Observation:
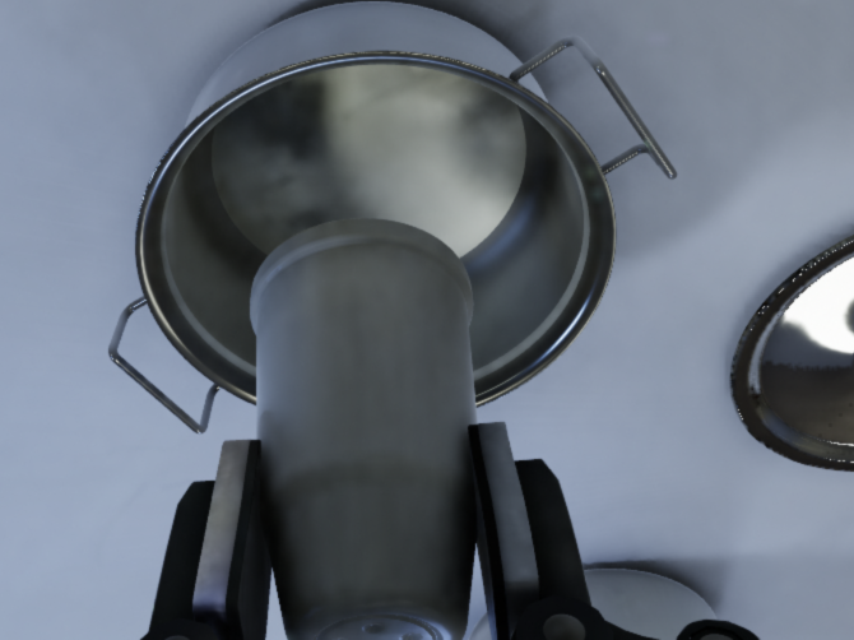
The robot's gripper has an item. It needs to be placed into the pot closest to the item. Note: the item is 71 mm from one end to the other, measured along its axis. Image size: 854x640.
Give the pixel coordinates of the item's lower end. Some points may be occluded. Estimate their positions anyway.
(360, 295)
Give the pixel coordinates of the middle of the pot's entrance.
(376, 264)
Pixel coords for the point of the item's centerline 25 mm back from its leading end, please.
(365, 394)
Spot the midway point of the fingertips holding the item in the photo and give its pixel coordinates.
(368, 462)
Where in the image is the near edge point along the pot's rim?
(365, 62)
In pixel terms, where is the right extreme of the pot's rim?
(605, 252)
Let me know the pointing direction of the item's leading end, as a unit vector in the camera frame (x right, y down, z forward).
[-0.02, -0.62, 0.78]
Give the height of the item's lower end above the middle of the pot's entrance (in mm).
4
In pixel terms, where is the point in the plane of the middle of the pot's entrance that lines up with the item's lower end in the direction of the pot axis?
(360, 284)
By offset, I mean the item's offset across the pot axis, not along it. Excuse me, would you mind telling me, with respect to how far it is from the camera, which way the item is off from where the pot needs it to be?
Too far from the camera
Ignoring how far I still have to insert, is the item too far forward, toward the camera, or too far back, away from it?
It's too far back.
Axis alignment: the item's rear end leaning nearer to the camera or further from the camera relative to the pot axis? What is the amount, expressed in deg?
6° further
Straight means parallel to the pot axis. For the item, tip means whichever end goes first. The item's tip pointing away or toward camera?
toward
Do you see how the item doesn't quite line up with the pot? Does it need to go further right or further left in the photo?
It needs to go further right.
